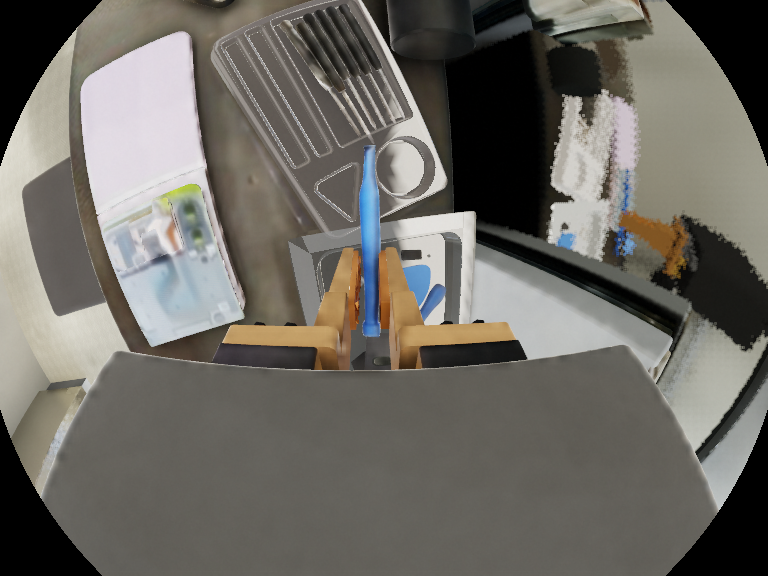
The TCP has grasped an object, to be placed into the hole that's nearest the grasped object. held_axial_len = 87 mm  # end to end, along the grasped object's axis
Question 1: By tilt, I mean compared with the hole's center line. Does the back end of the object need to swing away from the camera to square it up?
No
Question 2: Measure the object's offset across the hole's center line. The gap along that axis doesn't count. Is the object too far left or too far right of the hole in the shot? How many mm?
Left, 5.1 mm
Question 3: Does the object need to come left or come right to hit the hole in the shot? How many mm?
Right, 5.1 mm
